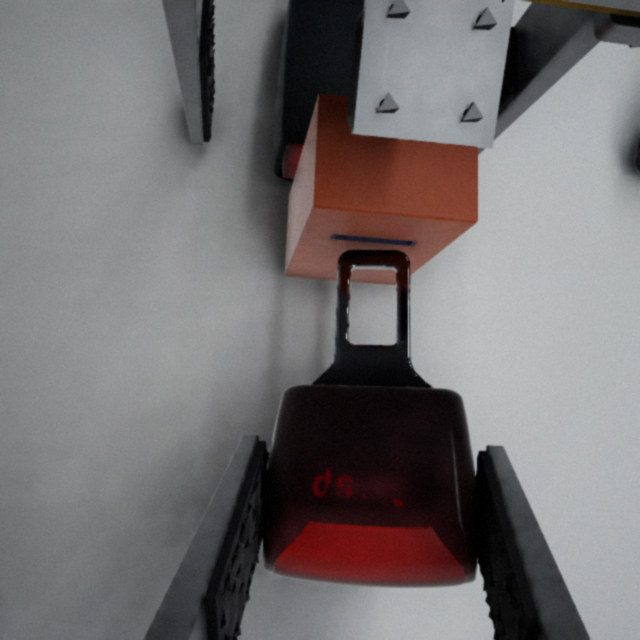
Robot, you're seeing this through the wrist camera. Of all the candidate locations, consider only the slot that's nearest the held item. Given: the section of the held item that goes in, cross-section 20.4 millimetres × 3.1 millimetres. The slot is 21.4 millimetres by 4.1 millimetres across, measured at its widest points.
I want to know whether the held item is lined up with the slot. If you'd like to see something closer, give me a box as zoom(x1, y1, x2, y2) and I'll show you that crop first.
zoom(250, 220, 570, 540)
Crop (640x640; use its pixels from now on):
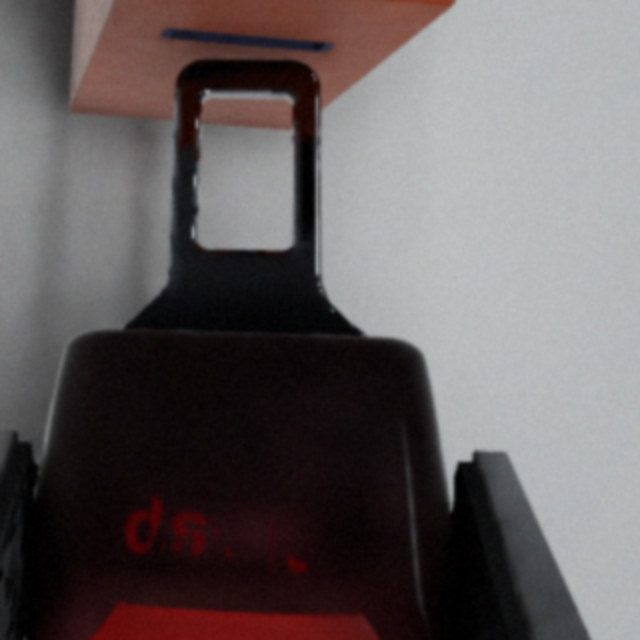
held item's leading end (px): (247, 62)
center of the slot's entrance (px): (247, 40)
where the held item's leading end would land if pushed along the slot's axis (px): (248, 50)

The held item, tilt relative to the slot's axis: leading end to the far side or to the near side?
far side

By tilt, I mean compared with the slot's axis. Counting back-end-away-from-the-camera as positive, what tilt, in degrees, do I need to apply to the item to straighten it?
9 degrees

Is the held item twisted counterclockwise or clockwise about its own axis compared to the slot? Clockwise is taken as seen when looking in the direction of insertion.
counterclockwise

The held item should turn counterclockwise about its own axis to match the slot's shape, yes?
no

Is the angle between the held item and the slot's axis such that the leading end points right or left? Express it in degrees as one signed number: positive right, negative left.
-1

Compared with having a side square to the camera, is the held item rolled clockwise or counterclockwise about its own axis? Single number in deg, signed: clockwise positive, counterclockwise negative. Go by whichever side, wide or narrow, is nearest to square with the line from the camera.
1

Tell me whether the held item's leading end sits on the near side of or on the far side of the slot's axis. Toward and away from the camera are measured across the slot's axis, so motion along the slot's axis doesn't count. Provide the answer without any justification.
far side

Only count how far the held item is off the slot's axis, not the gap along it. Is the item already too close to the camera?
No
